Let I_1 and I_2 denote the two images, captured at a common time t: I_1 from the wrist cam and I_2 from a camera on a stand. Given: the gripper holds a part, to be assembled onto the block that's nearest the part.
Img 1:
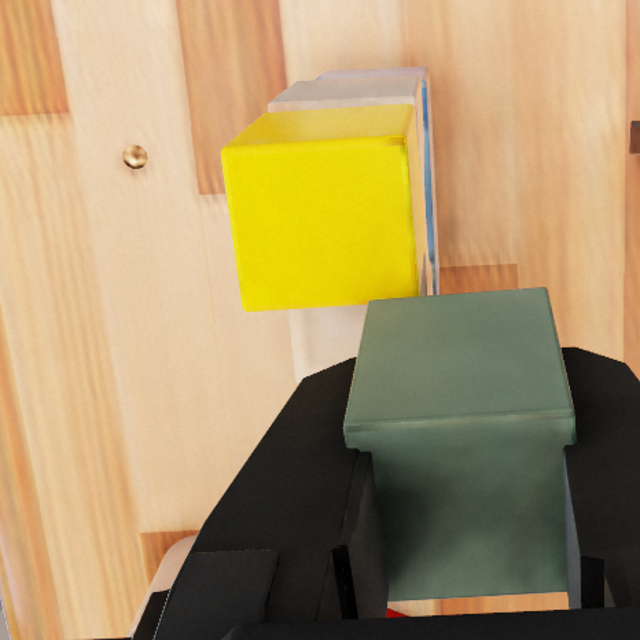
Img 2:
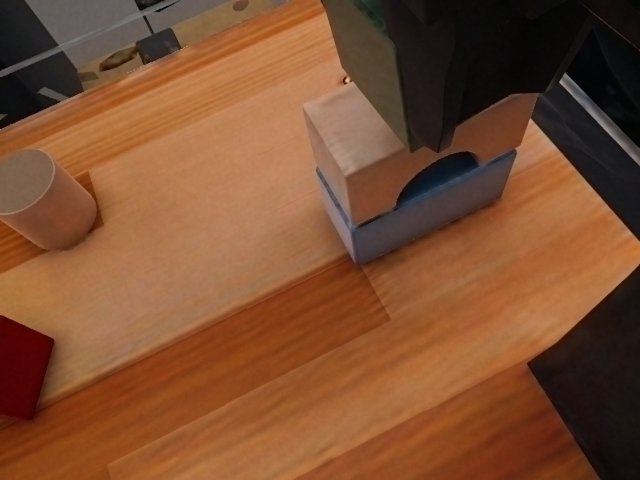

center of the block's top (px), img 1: x=358, y=314
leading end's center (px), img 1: x=465, y=370
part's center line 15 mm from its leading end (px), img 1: x=466, y=437
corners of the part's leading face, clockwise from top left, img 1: x=367, y=297, x=547, y=284, x=555, y=438, x=389, y=449
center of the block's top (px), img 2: x=372, y=114
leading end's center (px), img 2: x=436, y=71
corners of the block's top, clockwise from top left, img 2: x=299, y=103, x=396, y=58, x=450, y=127, x=344, y=177
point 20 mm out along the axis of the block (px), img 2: x=368, y=60
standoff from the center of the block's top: 31.9 mm
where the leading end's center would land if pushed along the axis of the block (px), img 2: x=428, y=161
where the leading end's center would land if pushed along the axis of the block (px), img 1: x=461, y=286
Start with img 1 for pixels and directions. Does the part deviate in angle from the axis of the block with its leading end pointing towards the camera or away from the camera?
towards
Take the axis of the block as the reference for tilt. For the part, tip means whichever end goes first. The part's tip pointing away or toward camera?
toward
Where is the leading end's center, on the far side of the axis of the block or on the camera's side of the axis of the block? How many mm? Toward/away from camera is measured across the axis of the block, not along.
8.5 mm to the camera's side
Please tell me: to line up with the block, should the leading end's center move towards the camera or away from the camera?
away
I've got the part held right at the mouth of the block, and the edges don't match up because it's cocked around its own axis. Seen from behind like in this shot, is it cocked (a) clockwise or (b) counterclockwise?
b
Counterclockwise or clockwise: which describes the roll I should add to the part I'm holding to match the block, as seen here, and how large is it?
Clockwise, 2°.
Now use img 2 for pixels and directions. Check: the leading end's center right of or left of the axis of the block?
right
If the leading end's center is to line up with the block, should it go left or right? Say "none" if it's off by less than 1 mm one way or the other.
left
